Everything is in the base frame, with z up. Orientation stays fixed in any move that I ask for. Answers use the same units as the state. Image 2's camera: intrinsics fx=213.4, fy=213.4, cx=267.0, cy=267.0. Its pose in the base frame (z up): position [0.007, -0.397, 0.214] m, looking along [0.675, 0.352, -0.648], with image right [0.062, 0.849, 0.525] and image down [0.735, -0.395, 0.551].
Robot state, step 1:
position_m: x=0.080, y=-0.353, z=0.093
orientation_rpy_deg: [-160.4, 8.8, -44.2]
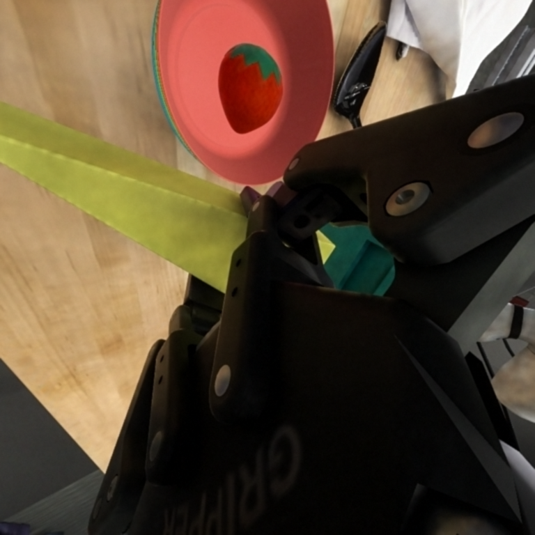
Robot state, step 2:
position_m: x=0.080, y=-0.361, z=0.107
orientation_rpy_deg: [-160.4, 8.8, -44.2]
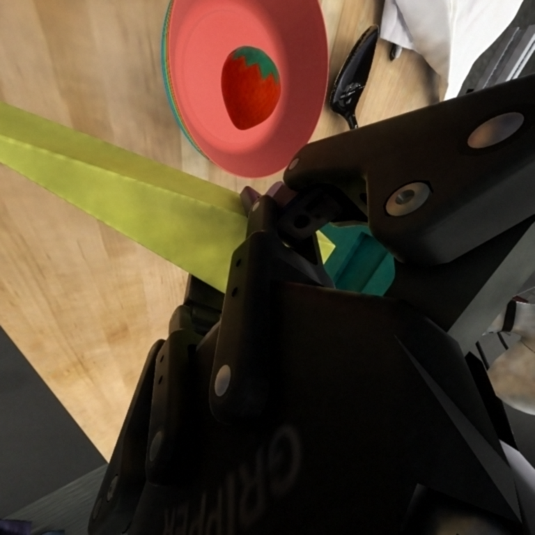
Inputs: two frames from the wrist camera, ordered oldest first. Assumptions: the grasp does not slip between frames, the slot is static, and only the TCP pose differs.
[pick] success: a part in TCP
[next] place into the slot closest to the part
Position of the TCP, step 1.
x=0.080, y=-0.353, z=0.093

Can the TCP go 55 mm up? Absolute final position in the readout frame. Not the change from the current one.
x=0.080, y=-0.361, z=0.162
